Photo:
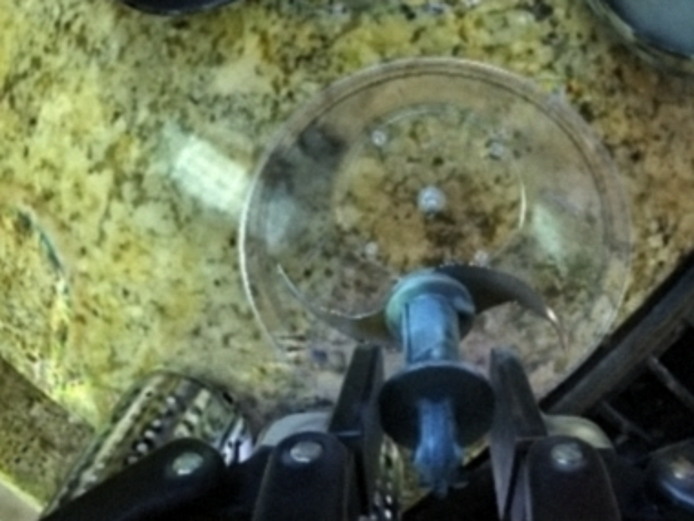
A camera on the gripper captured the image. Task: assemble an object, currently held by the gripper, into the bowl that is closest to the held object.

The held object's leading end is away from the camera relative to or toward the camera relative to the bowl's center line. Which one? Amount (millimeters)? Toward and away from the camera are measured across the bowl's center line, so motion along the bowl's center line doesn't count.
11 mm away
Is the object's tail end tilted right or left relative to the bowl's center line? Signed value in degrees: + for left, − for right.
1
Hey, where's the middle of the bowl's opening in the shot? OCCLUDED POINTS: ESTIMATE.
(437, 271)
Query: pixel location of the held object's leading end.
(429, 302)
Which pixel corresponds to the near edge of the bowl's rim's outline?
(422, 65)
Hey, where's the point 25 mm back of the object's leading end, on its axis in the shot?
(429, 342)
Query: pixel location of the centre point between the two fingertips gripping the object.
(436, 380)
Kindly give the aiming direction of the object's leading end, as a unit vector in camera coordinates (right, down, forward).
[0.00, -0.47, 0.88]
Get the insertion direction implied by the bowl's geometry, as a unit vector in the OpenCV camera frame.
[-0.03, -0.46, 0.89]
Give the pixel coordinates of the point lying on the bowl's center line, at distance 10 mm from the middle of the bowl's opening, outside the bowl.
(438, 284)
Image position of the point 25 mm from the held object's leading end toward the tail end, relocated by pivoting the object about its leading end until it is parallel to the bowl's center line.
(431, 341)
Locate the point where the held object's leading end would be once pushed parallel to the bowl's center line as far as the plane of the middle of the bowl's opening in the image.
(429, 301)
